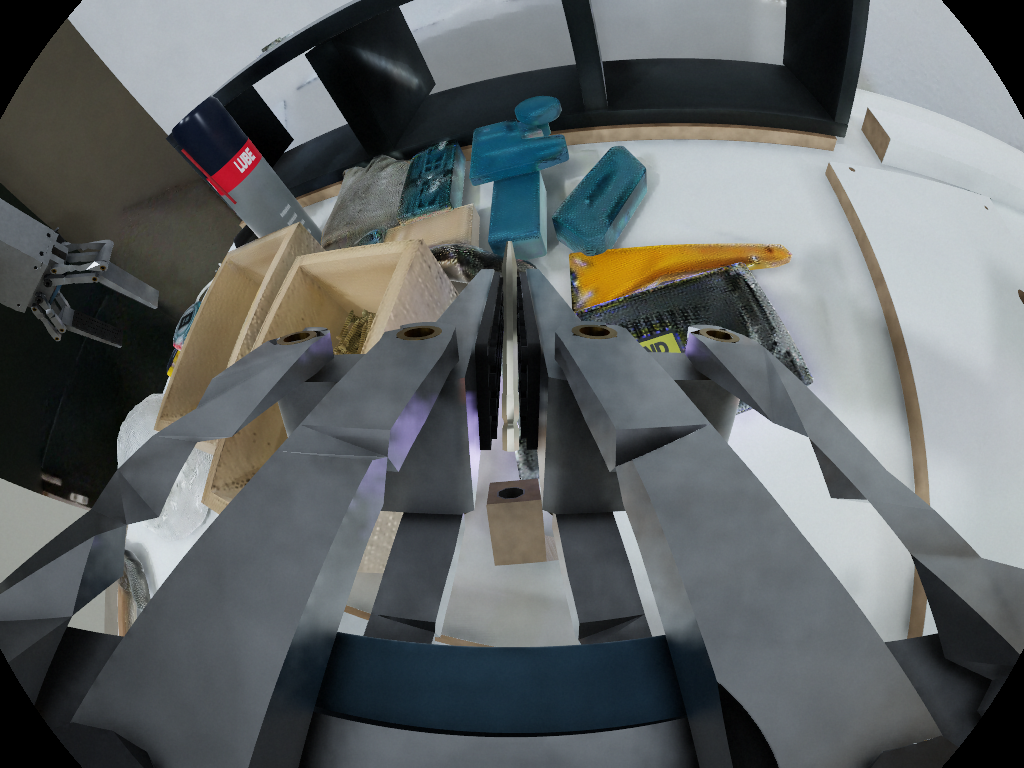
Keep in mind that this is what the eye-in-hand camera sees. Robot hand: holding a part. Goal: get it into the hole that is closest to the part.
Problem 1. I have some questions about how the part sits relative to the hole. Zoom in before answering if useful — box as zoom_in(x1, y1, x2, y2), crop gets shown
zoom_in(380, 350, 590, 560)
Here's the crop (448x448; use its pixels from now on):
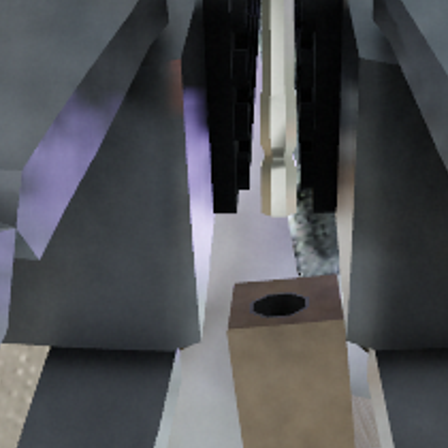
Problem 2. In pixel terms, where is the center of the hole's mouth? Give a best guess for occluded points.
(279, 304)
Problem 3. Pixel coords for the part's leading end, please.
(278, 210)
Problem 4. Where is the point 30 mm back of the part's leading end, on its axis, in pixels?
(277, 34)
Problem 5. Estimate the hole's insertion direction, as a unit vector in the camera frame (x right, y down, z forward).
[0.10, 0.98, 0.15]
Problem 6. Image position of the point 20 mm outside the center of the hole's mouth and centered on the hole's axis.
(267, 198)
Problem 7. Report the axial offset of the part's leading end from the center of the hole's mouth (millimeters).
18.2 mm
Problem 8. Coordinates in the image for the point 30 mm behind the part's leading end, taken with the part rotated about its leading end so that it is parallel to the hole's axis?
(260, 34)
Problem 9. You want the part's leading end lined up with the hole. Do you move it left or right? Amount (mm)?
Left, 1.7 mm
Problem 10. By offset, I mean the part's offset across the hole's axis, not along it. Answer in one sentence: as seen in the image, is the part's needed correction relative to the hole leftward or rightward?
Its needed correction is leftward.
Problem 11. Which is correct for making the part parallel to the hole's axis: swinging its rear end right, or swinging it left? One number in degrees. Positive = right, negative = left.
-5
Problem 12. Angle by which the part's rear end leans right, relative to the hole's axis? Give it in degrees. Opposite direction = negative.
+5
